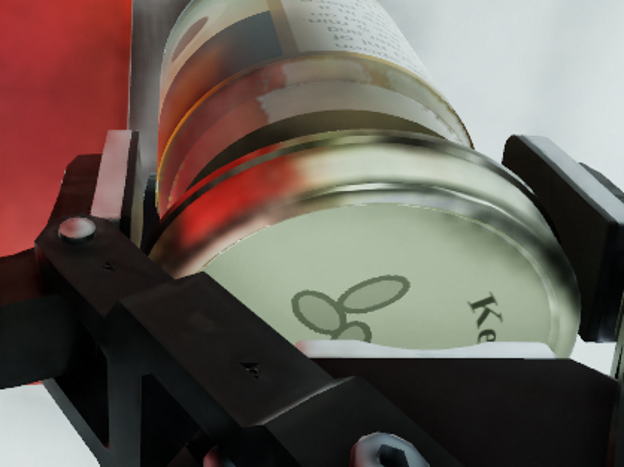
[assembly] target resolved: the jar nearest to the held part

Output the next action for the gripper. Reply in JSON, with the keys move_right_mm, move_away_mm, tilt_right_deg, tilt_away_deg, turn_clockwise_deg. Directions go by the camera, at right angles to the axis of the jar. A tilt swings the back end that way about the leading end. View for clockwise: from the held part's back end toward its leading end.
{"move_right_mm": 0.4, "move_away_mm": 6.3, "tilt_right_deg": 1, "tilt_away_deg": -6, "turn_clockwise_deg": 0}
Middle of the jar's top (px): (331, 255)
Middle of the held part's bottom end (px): (342, 299)
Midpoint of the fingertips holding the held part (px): (313, 159)
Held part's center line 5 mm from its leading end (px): (347, 322)
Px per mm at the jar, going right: 5.0
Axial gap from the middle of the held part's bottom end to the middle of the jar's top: 19.5 mm
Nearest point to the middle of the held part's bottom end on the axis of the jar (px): (351, 325)
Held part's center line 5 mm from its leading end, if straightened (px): (347, 319)
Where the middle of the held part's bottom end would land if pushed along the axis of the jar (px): (322, 231)
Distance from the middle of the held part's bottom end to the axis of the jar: 6.3 mm
